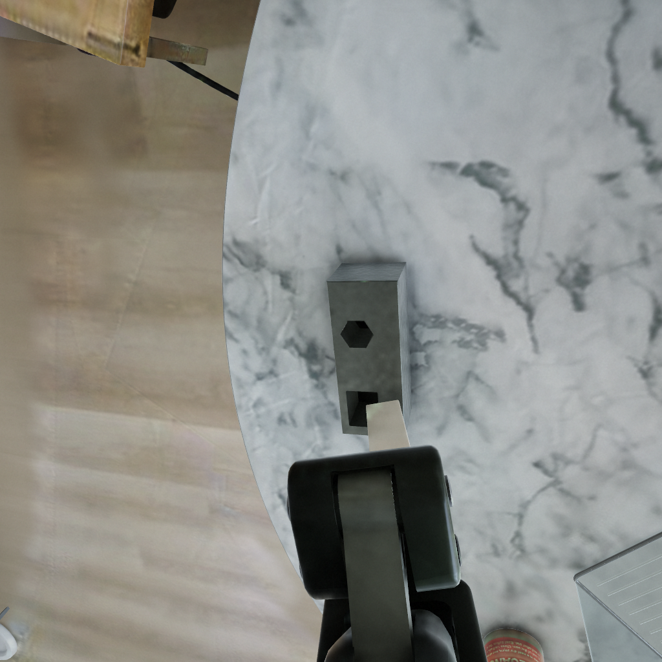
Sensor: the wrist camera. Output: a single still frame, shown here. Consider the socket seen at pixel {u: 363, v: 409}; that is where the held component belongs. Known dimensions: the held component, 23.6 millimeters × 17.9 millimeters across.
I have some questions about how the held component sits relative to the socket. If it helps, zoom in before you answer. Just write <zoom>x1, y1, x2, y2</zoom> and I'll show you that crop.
<zoom>320, 350, 460, 490</zoom>
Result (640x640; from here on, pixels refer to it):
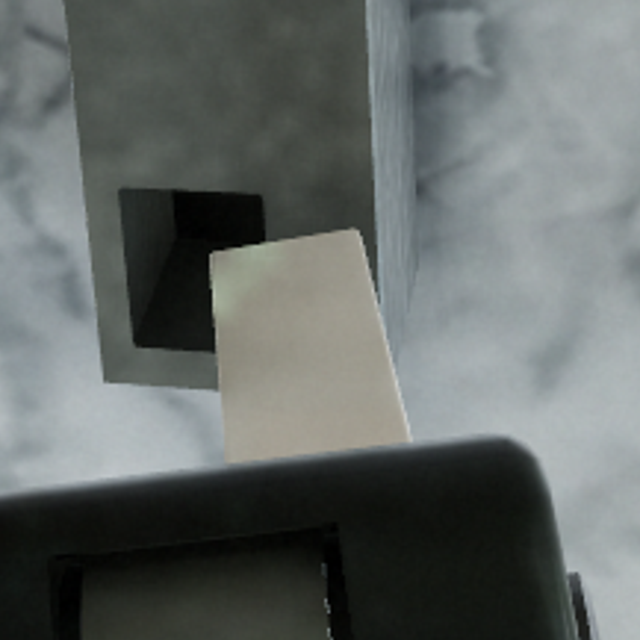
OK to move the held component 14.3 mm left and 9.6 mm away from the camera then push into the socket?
Not yet. Tilt the held component's rear end 9° left and 15° away from the camera, pivoting on its leading end. Roll it 7° clockwise, as seen from its rear end. Then make that move, and push it straight in.
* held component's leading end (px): [299, 330]
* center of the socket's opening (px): [196, 272]
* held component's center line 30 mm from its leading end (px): [317, 439]
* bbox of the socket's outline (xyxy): [117, 186, 273, 357]
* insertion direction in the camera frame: [0.26, -0.40, 0.88]
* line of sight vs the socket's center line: 35°
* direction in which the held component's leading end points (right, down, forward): [0.04, -0.21, 0.98]
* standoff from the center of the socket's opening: 17.9 mm
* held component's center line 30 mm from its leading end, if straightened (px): [254, 487]
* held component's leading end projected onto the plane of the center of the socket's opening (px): [322, 250]
